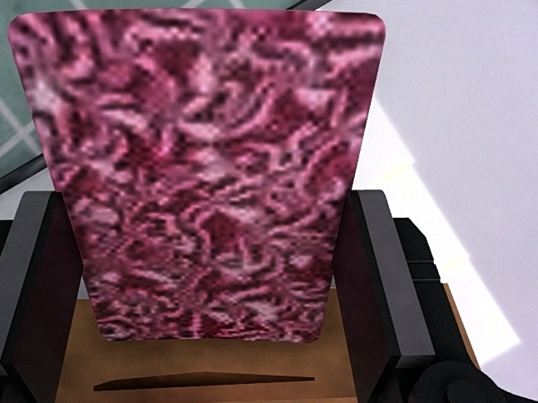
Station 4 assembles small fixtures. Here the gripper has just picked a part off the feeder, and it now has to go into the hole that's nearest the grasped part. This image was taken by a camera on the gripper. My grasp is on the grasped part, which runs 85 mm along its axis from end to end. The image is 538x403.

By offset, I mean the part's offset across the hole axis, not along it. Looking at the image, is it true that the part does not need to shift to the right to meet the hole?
Yes
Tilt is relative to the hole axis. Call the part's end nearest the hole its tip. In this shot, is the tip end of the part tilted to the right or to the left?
It's tilted to the left.
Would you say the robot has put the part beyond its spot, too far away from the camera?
Yes
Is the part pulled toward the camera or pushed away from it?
pushed
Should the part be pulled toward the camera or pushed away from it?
pulled
